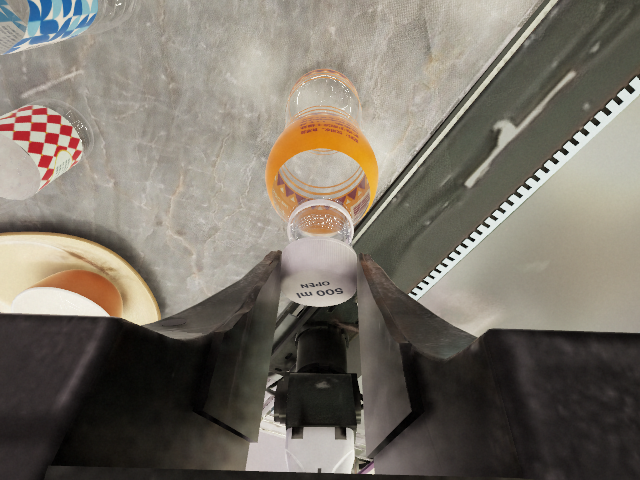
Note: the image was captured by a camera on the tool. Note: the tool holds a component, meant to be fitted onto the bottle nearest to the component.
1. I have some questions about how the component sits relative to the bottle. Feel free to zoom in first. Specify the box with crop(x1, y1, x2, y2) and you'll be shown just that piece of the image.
crop(250, 200, 360, 310)
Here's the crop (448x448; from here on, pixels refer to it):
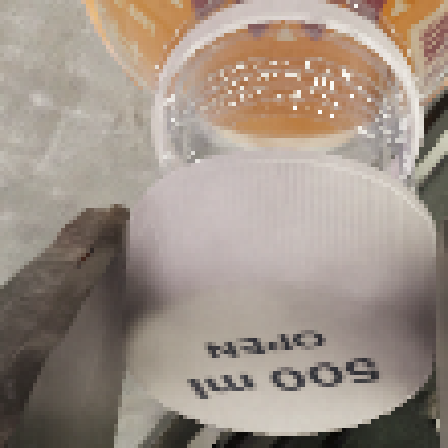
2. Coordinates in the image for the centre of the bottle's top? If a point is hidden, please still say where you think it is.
[281, 203]
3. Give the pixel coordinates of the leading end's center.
[281, 241]
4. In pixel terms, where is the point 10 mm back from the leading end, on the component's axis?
[278, 329]
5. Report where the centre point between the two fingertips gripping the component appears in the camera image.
[281, 208]
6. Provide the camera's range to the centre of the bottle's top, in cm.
15.1 cm
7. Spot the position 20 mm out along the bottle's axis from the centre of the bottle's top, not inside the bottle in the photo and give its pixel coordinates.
[277, 335]
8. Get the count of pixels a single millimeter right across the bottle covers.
9.8
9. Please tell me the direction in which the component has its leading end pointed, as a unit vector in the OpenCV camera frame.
[0.02, -0.79, 0.61]
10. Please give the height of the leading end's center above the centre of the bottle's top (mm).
6.6
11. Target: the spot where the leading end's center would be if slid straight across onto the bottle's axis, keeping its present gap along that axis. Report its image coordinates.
[280, 243]
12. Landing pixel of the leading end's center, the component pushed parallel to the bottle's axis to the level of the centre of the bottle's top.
[282, 201]
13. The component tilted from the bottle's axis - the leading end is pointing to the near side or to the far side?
near side
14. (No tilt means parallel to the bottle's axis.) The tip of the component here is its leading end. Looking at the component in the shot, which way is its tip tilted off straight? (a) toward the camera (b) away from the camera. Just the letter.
a
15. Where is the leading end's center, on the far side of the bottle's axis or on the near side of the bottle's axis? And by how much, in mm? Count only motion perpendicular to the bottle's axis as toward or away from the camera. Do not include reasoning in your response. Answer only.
0.2 mm to the near side
